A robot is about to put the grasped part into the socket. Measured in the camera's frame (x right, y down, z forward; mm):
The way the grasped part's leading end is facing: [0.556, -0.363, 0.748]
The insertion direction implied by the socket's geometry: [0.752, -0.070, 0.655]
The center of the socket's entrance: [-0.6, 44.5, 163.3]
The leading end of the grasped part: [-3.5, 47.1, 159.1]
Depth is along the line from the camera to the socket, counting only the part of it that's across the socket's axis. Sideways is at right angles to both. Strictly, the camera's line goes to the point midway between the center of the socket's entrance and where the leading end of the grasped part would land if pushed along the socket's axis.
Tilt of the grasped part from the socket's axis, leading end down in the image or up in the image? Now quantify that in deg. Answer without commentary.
Up, 20.6°
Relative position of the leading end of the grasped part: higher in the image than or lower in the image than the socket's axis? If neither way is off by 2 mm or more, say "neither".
Lower
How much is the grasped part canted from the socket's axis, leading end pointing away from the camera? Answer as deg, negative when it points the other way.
3.9
